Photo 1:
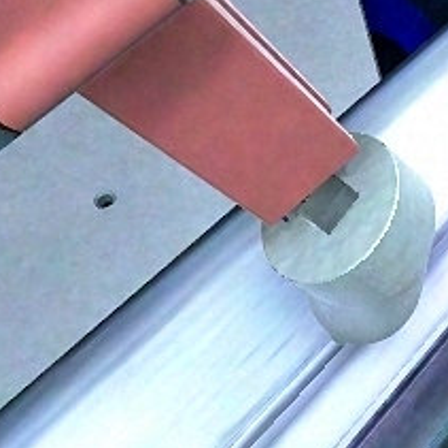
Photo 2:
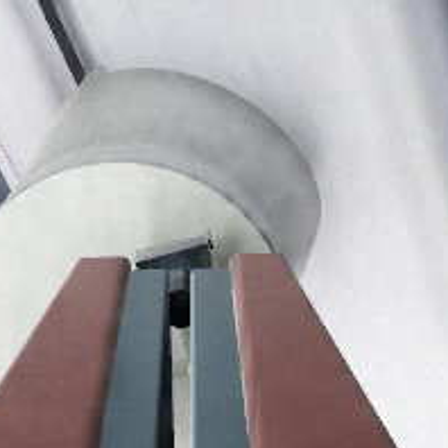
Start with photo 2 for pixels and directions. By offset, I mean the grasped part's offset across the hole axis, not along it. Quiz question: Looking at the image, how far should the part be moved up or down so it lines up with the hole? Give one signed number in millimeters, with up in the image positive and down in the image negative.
-6.3 mm

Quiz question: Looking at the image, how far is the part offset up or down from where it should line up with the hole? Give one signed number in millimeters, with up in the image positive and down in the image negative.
+6.3 mm

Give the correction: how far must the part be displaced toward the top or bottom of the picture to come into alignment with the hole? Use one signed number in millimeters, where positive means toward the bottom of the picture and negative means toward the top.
+6.3 mm

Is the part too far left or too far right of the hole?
right

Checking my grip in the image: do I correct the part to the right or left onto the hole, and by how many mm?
Left, 5.3 mm

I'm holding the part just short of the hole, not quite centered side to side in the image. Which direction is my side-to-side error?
Rightward.

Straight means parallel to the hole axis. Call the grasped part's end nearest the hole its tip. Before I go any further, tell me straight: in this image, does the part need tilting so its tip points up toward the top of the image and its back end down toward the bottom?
No
